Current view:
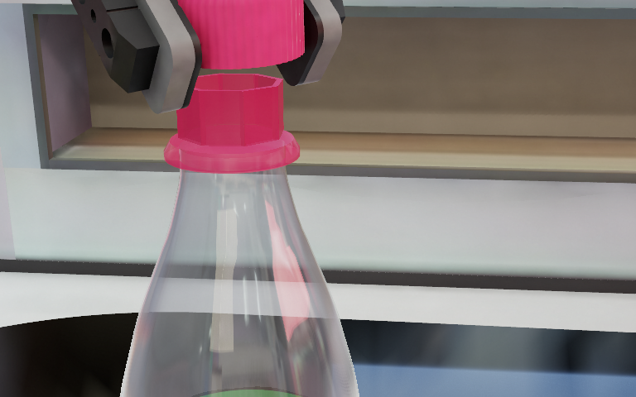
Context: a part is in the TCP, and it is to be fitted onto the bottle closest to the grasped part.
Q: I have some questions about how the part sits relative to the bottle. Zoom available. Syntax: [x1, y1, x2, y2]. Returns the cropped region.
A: [150, 0, 360, 210]
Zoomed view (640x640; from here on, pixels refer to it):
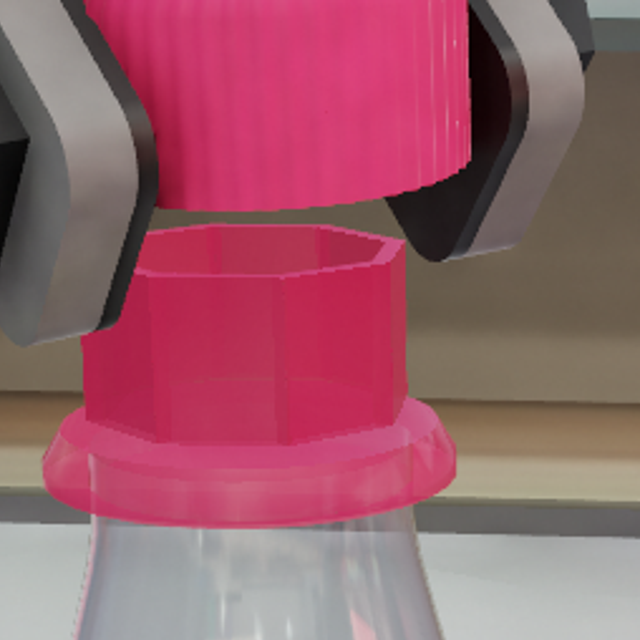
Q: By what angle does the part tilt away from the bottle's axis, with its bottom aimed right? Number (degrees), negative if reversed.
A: 2
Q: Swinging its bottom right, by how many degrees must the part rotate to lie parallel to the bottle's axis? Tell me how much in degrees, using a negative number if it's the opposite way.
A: -2
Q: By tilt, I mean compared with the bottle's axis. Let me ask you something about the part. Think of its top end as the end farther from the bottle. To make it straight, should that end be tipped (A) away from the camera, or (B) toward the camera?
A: A
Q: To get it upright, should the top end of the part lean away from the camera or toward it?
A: away
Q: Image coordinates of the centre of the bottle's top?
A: (244, 249)
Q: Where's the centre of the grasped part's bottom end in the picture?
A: (267, 161)
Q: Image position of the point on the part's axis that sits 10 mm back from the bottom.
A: (259, 25)
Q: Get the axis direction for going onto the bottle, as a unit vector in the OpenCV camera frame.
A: [0.00, 0.95, 0.31]
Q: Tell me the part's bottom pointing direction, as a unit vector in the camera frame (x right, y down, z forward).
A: [0.02, 0.92, 0.40]
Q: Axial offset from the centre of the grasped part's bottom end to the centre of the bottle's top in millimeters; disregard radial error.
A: 6.6 mm
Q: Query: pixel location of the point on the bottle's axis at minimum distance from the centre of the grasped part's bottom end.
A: (241, 161)
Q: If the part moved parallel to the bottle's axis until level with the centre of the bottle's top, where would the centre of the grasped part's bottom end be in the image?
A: (270, 248)
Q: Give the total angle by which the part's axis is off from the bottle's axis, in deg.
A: 5°
